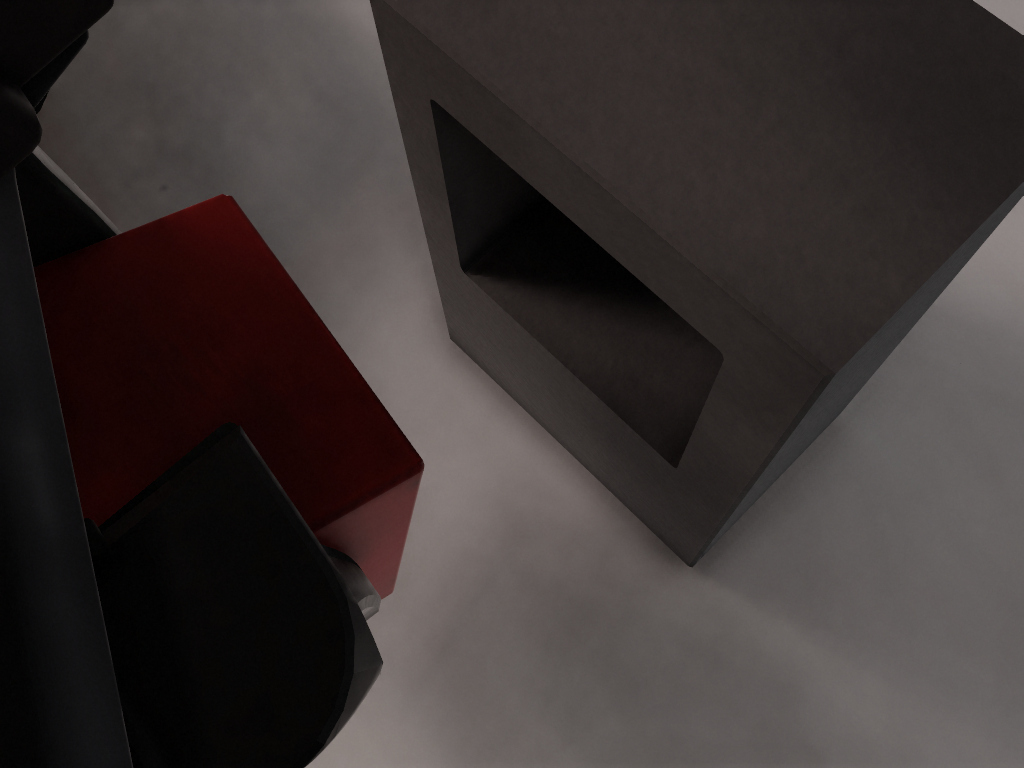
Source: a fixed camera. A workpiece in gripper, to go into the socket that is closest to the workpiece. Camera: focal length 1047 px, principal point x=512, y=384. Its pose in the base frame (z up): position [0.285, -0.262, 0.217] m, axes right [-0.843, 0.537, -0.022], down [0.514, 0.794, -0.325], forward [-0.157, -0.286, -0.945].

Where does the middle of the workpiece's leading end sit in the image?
x=320, y=406
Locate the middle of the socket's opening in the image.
x=566, y=304
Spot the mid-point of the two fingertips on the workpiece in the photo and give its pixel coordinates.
x=215, y=464
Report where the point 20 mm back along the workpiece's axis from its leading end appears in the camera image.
x=199, y=470
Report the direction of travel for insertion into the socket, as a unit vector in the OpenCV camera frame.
[0.71, -0.67, 0.21]
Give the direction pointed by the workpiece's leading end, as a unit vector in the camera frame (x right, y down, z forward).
[0.79, -0.45, 0.42]
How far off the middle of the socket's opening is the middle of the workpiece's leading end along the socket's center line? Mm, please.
36 mm
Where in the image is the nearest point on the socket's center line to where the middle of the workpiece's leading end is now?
x=387, y=470
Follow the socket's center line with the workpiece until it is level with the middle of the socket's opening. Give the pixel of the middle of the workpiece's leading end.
x=489, y=256
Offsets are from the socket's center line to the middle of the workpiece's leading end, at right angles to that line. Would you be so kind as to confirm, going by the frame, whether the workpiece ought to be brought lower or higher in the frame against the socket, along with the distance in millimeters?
Lower, 13 mm
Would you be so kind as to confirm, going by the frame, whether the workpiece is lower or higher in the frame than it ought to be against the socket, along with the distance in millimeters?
Higher, 13 mm
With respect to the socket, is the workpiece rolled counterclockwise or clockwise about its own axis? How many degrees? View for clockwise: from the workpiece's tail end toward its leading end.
0.1° clockwise
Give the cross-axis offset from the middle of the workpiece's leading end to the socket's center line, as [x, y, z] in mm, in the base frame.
[-3.5, 16.6, 8.5]
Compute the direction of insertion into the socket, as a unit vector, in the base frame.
[-0.98, -0.21, 0.00]
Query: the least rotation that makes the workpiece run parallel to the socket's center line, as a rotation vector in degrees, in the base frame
[-3, 15, 9]
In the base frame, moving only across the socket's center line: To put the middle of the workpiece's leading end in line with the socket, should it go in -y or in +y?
+y
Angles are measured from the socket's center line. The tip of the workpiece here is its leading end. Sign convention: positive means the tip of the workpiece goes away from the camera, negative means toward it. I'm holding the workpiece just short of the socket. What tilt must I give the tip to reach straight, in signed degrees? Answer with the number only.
-12.2
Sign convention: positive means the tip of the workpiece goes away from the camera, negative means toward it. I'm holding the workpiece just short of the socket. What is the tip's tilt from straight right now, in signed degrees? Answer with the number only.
12.2
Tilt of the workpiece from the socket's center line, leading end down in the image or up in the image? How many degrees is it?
13.2° down
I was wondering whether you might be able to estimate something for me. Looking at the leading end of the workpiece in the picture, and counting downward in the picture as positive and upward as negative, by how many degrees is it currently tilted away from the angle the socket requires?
+13.2°
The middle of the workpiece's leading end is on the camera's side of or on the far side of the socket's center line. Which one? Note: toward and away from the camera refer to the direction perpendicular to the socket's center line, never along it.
far side
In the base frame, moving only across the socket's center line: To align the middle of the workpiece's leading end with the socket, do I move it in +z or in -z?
+z
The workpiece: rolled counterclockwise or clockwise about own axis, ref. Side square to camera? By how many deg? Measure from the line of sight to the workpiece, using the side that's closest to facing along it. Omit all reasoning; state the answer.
24.1° counterclockwise
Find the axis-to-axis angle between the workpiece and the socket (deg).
17.9
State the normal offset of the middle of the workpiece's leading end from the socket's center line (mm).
19
